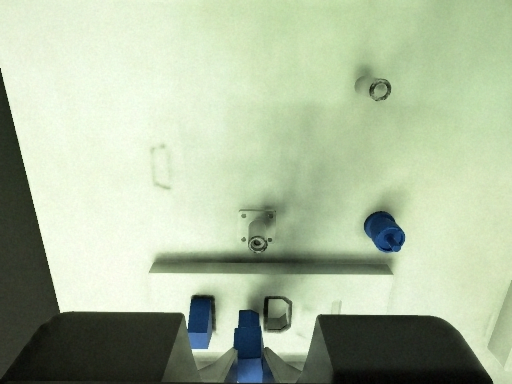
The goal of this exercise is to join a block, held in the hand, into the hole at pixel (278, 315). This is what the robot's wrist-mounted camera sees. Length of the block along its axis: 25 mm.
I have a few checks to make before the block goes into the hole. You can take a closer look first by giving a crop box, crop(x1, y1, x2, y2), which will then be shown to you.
crop(200, 274, 310, 384)
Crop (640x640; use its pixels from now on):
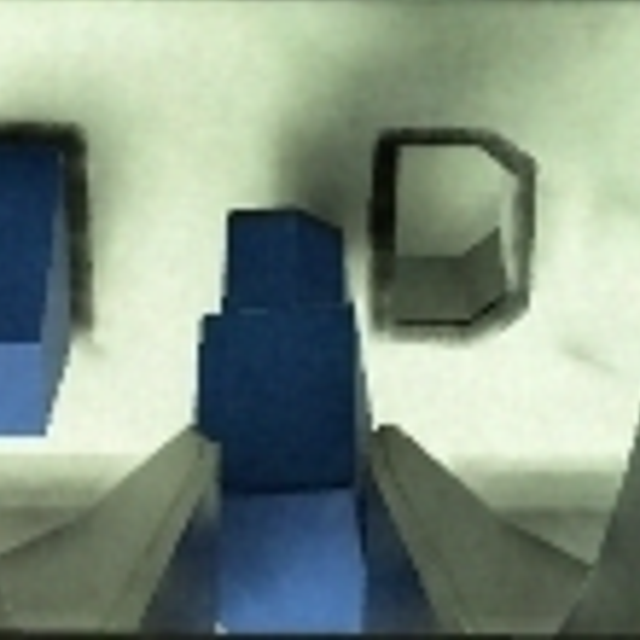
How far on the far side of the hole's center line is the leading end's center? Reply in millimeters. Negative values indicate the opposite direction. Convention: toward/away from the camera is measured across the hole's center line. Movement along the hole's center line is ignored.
-0.8
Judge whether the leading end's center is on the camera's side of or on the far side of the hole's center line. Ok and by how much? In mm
Camera's side, 0.8 mm
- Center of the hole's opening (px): (454, 238)
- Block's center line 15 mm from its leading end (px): (292, 447)
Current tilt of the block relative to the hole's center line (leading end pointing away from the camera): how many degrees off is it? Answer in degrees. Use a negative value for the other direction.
-10
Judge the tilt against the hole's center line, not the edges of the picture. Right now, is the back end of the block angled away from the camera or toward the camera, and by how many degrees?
Away from the camera, 10 degrees
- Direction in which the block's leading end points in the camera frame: [0.00, -0.52, 0.85]
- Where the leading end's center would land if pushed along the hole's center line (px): (295, 239)
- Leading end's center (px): (295, 280)
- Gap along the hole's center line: 4.8 mm
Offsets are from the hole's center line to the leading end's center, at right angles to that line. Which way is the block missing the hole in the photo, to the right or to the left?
It's missing it to the left.
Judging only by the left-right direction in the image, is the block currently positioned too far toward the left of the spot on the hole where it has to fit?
Yes
